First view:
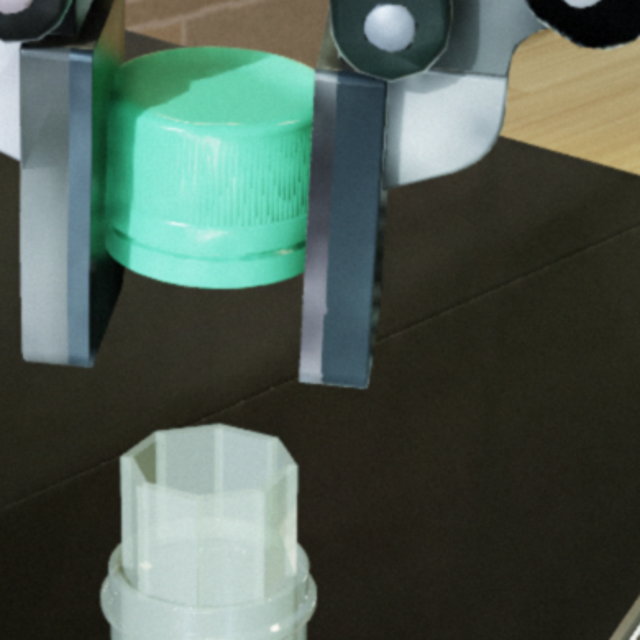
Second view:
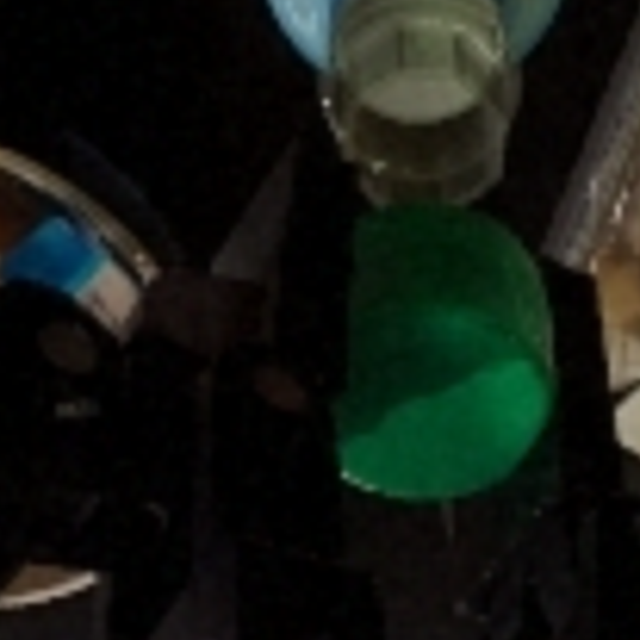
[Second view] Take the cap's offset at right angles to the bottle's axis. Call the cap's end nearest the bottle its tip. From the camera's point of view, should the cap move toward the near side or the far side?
Toward the near side.
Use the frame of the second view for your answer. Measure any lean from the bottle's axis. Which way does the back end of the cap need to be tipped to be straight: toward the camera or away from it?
The back end needs to be tipped toward the camera.
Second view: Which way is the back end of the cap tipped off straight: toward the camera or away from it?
The back end is tipped away from the camera.
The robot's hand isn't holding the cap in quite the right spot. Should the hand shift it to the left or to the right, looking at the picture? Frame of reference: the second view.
It should shift it to the right.
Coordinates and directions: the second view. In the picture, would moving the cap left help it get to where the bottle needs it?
No
